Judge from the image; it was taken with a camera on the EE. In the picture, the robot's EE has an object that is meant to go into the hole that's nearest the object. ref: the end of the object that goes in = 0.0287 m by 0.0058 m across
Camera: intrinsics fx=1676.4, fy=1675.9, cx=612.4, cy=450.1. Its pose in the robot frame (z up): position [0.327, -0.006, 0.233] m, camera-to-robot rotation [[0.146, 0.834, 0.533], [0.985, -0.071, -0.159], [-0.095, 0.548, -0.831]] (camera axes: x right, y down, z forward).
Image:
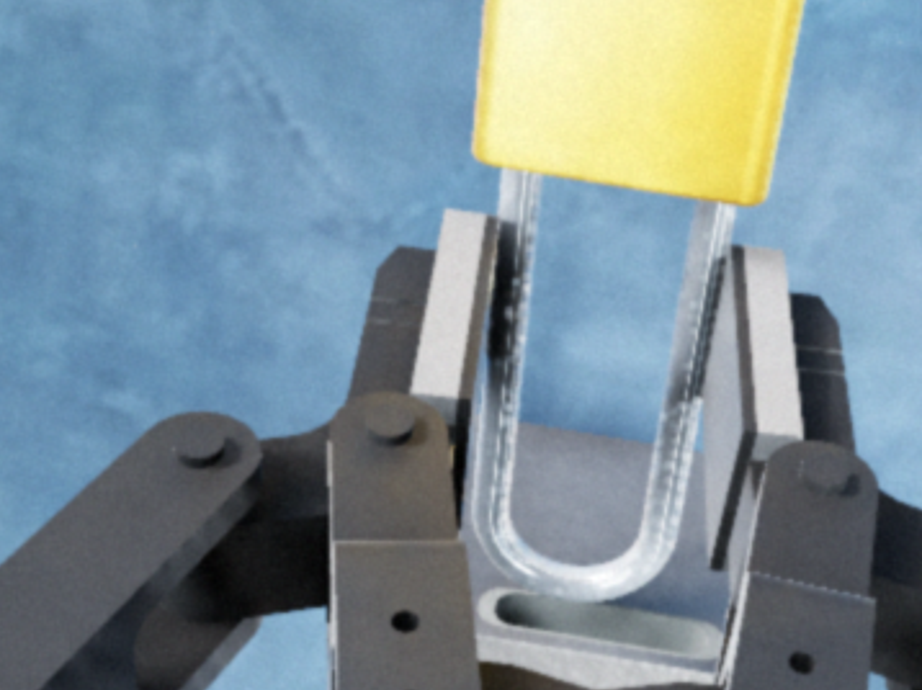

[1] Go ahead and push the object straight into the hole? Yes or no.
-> No. Shift the object 5.8 mm right and 1.8 mm to the near side. Then slide it straight in.
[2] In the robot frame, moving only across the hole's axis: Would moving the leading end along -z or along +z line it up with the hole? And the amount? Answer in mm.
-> 1.8 mm +z
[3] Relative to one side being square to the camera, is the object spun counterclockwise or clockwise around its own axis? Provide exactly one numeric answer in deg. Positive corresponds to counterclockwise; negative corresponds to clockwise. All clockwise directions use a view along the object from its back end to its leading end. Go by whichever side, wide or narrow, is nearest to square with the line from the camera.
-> -3
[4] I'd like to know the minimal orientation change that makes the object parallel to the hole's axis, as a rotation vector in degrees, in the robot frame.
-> [0, 0, -1]
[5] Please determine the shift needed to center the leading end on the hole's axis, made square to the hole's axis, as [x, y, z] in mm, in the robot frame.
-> [1.6, 5.6, 1.8]
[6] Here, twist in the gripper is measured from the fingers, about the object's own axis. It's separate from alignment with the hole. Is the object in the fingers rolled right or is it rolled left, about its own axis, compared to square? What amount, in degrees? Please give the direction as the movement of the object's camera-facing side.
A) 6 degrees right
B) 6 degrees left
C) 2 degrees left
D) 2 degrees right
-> B
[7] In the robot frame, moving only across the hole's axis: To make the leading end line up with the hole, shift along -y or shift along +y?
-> +y
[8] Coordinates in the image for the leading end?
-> (564,596)
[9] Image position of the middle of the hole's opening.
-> (601,622)
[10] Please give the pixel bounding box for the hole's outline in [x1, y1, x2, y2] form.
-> [495, 593, 707, 653]
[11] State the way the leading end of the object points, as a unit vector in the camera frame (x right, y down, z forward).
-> [-0.12, 0.83, 0.55]
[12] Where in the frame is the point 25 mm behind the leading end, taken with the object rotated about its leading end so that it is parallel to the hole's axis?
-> (586,453)
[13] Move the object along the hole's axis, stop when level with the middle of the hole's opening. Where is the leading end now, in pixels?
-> (562,607)
